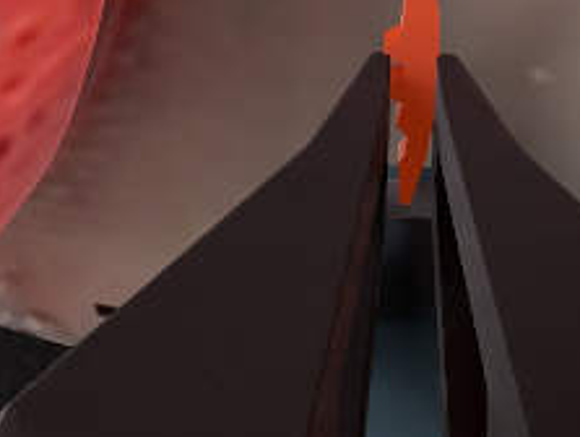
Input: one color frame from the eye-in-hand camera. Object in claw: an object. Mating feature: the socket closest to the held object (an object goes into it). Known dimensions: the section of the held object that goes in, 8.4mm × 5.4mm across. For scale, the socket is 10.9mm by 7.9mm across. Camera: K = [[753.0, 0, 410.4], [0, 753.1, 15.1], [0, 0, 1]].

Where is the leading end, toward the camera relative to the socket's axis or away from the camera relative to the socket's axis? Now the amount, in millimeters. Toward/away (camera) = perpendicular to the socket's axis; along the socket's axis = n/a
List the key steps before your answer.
Leading end at x=405, y=194, socket at x=406, y=198
Gap along the axis ≈ 3.1 mm
Pushed straight in, it lands at x=404, y=207
Its miss has a component of 8.7 px toward the camera
Scale that way ≈ 4.4 px/mm
Offset = 8.7 / 4.4 = 2.0 mm
Answer: Toward, 2.0 mm
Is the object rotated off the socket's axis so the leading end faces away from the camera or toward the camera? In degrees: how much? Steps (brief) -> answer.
If it were straight, the object would be seen about 44° from end-on
It's seen about 53° from end-on
Its back end leans 53 - 44 = 9° away from the camera, so its leading end points toward the camera
Answer: Toward, 9 degrees
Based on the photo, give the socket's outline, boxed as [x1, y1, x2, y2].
[373, 180, 438, 217]
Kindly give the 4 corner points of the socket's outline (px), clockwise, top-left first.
x=376, y=180, x=438, y=183, x=438, y=217, x=373, y=214
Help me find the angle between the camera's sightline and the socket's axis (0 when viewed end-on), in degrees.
44 degrees
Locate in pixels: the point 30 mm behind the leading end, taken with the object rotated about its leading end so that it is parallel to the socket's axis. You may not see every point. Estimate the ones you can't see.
x=413, y=47
